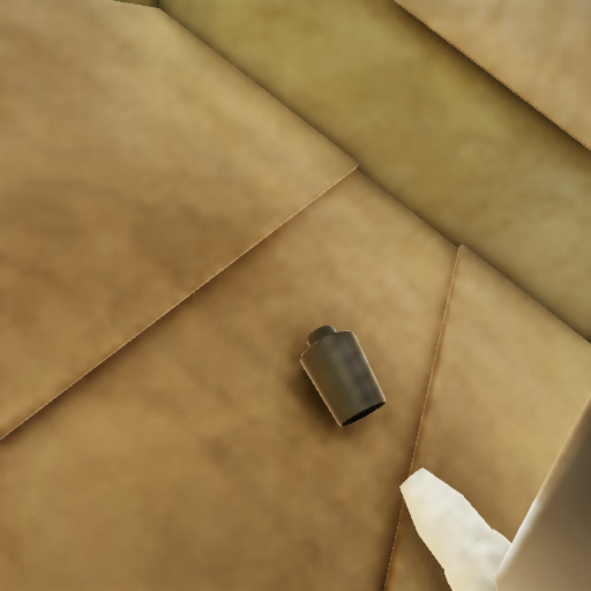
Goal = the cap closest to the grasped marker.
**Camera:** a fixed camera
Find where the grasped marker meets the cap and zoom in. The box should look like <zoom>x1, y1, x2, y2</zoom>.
<zoom>270, 341, 520, 591</zoom>
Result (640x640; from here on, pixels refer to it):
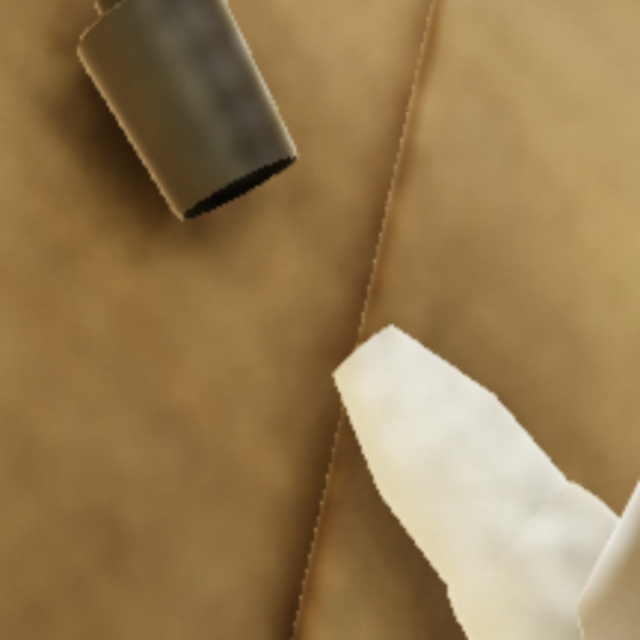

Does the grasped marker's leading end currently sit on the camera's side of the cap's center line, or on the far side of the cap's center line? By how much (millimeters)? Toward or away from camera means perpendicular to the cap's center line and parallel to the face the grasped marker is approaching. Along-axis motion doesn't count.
Can't tell exactly from this view: somewhere between 5.0 mm to the camera's side and 7.0 mm to the far side. A closer look or another angle would help.

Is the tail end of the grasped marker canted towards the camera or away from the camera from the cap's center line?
Towards

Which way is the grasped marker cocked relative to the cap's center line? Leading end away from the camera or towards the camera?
Away

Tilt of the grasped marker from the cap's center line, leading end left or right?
Left

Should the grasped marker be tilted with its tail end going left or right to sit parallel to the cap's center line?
Left
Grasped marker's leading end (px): (363, 351)
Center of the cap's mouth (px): (238, 186)
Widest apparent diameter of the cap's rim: 130 px
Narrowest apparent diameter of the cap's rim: 16 px
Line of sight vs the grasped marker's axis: 82 deg
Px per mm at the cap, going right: 8.9
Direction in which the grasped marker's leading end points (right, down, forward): [-0.52, -0.60, 0.60]
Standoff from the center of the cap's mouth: 20.0 mm
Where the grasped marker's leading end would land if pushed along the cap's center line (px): (263, 171)
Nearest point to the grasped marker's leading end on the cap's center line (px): (335, 365)
